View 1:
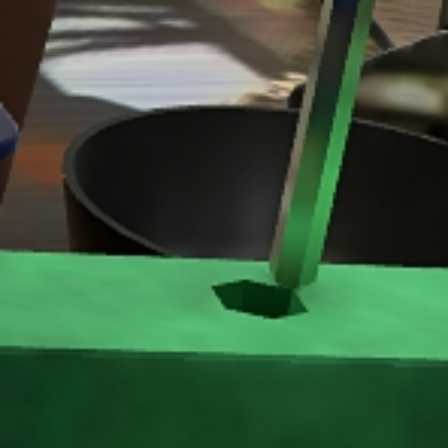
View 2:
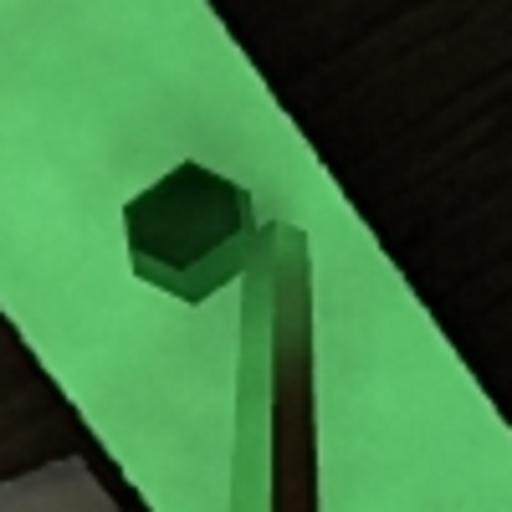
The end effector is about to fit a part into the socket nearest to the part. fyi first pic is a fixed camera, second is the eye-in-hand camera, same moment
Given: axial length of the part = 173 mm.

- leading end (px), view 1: (290, 281)
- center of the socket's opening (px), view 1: (259, 299)
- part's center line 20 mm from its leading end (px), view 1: (327, 85)
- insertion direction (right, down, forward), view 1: [-0.19, 0.94, 0.27]
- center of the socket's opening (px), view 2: (191, 233)
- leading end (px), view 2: (277, 250)
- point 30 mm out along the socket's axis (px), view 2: (232, 319)
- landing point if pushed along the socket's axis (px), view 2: (276, 249)
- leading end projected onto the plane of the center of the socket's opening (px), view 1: (290, 284)
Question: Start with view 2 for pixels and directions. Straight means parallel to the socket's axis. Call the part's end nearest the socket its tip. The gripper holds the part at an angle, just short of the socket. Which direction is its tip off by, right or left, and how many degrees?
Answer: Right, 3.6 degrees
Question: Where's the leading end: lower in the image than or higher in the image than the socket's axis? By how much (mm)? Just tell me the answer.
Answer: lower, 1.2 mm
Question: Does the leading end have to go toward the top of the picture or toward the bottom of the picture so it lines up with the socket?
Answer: up
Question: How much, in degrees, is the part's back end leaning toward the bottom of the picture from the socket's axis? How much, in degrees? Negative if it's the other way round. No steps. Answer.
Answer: +1.2
